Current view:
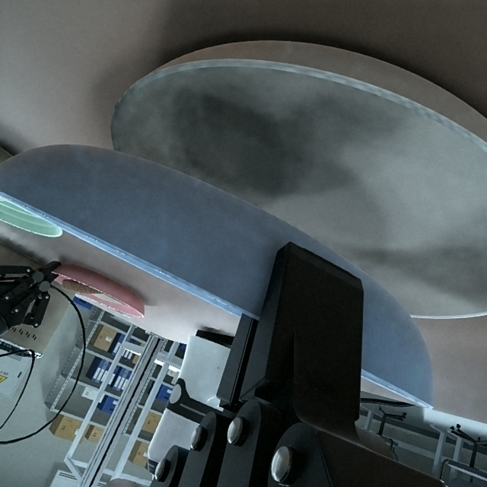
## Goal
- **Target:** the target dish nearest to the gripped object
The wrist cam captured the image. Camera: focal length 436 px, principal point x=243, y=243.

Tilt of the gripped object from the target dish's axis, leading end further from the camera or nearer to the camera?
Nearer
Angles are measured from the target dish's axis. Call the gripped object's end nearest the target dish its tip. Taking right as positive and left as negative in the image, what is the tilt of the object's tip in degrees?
3°
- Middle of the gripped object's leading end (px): x=235, y=239
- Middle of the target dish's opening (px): x=305, y=229
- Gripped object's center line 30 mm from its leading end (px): x=206, y=298
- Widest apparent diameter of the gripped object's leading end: 358 px
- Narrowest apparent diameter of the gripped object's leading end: 63 px
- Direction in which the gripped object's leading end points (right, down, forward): [0.44, -0.88, 0.16]
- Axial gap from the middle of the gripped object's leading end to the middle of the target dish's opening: 1.8 cm
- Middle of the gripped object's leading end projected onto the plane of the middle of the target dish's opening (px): x=250, y=205
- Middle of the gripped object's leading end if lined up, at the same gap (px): x=291, y=263
